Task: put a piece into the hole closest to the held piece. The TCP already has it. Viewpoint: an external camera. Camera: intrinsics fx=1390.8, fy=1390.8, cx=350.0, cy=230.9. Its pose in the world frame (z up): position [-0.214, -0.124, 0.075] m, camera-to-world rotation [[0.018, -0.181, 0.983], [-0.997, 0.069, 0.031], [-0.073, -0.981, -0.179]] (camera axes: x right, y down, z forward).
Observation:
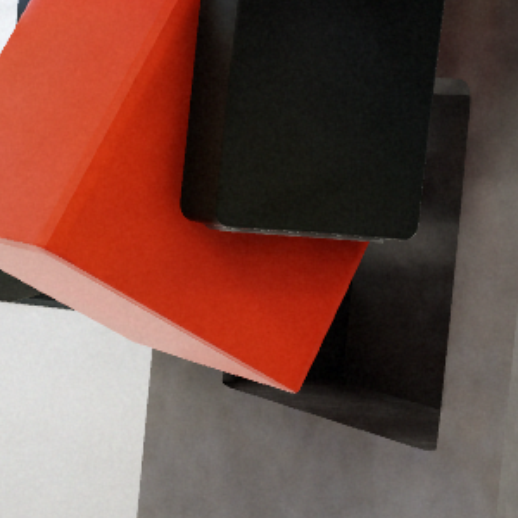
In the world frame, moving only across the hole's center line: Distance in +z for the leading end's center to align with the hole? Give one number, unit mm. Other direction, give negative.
-1
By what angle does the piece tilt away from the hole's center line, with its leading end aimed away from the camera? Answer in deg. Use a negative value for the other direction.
+1
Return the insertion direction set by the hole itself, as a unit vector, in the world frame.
[0.63, -0.75, -0.22]
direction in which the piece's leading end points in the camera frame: [0.67, 0.46, 0.58]
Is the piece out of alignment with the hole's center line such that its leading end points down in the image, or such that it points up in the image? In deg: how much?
down, 25°
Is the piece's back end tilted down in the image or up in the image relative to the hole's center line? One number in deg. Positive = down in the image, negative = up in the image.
-25
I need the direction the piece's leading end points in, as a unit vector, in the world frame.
[0.50, -0.62, -0.61]
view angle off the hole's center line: 51°
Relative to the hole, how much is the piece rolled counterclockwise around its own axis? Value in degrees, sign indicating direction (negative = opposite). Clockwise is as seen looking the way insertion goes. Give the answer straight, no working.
0
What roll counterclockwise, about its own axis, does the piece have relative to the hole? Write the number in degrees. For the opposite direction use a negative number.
0
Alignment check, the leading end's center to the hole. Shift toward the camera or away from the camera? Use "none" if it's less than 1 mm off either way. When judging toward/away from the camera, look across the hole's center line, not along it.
none
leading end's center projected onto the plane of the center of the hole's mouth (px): (333, 240)
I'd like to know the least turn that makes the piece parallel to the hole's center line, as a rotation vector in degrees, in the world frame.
[-19, -16, 1]
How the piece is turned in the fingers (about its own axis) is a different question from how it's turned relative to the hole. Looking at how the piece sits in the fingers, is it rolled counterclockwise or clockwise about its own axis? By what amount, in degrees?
0°
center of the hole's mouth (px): (335, 247)
